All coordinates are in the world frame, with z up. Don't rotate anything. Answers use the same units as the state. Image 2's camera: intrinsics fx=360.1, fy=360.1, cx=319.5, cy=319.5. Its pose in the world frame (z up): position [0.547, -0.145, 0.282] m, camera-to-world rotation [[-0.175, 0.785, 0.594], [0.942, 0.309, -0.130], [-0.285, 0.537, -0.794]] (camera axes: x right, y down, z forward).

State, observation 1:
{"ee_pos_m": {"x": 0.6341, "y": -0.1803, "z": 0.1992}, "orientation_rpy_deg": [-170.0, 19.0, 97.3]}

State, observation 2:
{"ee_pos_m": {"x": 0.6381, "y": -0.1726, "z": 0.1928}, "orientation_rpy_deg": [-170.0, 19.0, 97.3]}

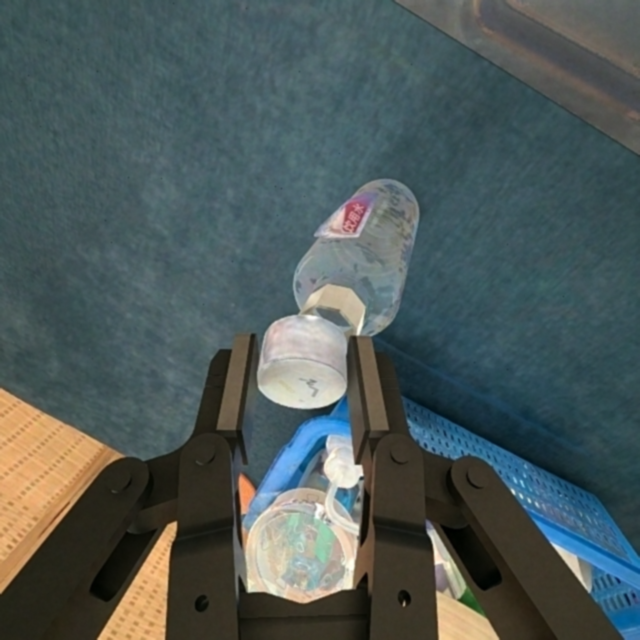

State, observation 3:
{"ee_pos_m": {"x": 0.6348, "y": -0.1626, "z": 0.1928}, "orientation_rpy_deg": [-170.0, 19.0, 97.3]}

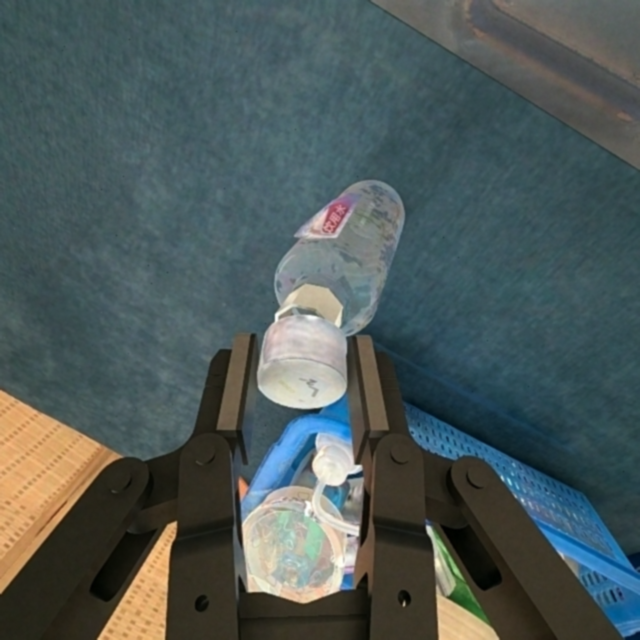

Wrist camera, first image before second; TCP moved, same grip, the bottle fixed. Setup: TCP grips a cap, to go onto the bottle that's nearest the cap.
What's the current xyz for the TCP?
{"x": 0.6348, "y": -0.1626, "z": 0.1928}
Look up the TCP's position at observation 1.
{"x": 0.6341, "y": -0.1803, "z": 0.1992}
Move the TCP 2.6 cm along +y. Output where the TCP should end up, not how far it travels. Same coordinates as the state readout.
{"x": 0.6348, "y": -0.1366, "z": 0.1928}
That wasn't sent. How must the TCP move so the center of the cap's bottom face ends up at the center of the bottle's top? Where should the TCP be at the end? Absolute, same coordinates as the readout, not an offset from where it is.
{"x": 0.6383, "y": -0.1670, "z": 0.1830}
